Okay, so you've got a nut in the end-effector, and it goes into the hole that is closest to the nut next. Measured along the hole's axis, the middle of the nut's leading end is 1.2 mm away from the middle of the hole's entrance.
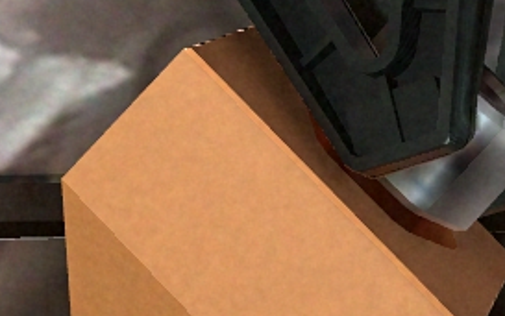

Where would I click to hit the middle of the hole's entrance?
[380, 172]
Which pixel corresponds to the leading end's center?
[389, 168]
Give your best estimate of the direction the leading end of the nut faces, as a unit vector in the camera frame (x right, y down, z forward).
[-0.65, 0.74, 0.17]
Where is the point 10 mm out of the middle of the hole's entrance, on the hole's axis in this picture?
[437, 114]
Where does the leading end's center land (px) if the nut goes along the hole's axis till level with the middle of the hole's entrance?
[382, 174]
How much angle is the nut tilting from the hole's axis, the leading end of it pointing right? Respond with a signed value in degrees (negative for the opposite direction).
+2
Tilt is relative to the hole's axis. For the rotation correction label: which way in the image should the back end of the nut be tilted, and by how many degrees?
Right, 2°
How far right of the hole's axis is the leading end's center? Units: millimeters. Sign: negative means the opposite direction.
0
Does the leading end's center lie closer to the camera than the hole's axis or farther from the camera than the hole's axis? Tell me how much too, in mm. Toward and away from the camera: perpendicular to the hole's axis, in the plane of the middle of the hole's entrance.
0 mm
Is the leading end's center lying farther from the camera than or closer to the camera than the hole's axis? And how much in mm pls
0 mm
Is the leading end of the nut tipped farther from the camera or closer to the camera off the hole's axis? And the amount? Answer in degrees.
1° closer
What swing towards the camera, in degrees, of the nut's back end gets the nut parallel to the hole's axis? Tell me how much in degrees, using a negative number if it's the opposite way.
+1
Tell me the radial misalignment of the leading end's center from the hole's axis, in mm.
0
